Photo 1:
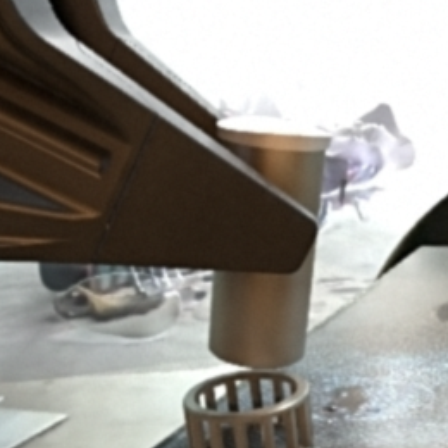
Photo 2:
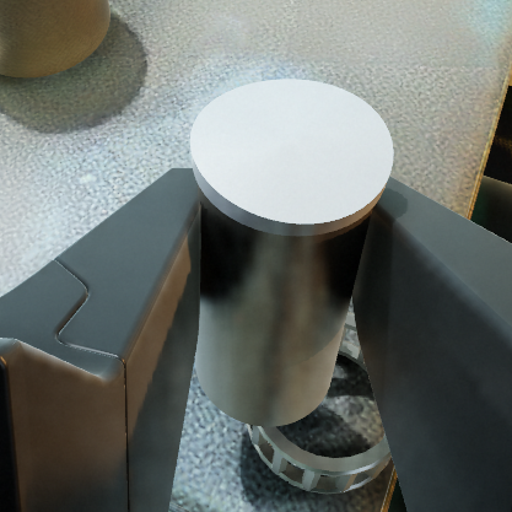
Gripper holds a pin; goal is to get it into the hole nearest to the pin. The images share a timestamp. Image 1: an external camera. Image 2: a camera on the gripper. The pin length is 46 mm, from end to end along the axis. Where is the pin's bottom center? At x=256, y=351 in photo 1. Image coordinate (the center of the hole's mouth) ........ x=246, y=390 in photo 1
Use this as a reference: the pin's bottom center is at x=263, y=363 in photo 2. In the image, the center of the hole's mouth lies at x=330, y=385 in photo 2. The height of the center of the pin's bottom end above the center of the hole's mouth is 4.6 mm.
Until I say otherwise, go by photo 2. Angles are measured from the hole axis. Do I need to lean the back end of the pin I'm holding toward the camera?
Yes.
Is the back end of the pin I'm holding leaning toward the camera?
No.
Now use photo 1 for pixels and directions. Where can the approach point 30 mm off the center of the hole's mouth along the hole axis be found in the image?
x=228, y=241
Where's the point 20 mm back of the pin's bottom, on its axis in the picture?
x=264, y=257
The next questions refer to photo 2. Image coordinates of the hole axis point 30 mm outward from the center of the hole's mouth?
x=357, y=304
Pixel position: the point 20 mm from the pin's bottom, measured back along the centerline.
x=273, y=282
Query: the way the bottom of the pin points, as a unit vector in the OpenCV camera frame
[0.00, 0.72, 0.69]
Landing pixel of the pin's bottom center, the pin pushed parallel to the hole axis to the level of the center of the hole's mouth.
x=262, y=373
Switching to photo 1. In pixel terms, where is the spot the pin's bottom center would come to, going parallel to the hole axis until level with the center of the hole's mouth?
x=259, y=372
